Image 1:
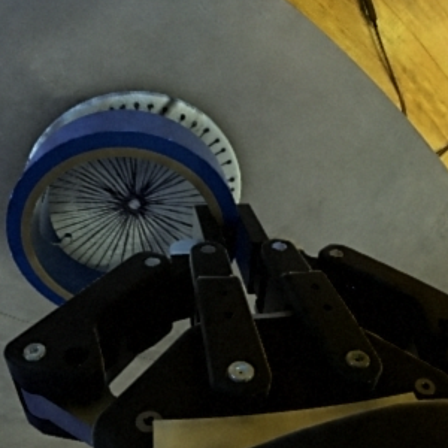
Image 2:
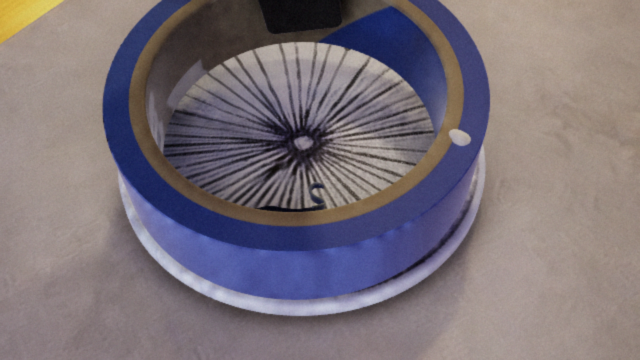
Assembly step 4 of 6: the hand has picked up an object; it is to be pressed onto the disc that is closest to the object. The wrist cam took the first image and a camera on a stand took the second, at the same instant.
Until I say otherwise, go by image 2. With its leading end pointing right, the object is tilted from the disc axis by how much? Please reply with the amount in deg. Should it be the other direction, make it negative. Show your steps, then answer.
Leading end at (299, 140)
20 mm back along its center line: (296, 93)
If it were straight, that would be at (298, 87)
The difference has a component of 1.8 px left
At about 3.95 px/mm, that's 1.8 / 3.95 = 0.5 mm
Its tail end leans asin(0.5 / 20) = 1° that way, so its leading end points right
Answer: 1

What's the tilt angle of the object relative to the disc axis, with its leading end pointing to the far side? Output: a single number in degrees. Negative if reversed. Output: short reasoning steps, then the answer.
If it were straight, the object would be seen about 43° from end-on
It's seen about 37° from end-on
Its tail end leans 43 - 37 = 6° to the near side, so its leading end points to the far side
Answer: 6

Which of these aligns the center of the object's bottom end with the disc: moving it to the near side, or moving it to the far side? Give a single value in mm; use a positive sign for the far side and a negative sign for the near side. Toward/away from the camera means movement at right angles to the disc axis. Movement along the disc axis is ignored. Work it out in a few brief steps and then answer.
Image 2: leading end at (299, 140), disc at (302, 144)
Image 1: leading end at (123, 211), disc at (133, 203)
Let g be the gap along the axis, d the offset away from image 2's camera, and s the offset to the right in image 2
s ≈ -0.8 mm
In image 2 it looks 0.9 mm out along the axis: 0.68 g + 0.74 d = 0.9
In image 1 it looks -4.7 mm across the axis (right is positive): 1.0 d - 0.06 s = -4.7
Solving: g = 6.5 mm, d = -4.7 mm
Answer: 4.7
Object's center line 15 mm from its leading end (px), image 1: (122, 230)
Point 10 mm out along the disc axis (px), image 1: (135, 215)
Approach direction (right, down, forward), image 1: [-0.12, -0.59, 0.80]
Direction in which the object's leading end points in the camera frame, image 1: [-0.02, -0.58, 0.81]
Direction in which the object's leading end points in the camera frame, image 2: [0.01, 0.56, 0.83]
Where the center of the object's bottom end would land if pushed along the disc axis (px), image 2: (299, 156)
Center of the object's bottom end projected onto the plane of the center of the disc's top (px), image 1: (122, 203)

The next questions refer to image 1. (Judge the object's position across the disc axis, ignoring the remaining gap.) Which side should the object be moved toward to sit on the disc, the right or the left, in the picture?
right

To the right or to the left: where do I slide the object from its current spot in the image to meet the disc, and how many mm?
To the right, 4.7 mm
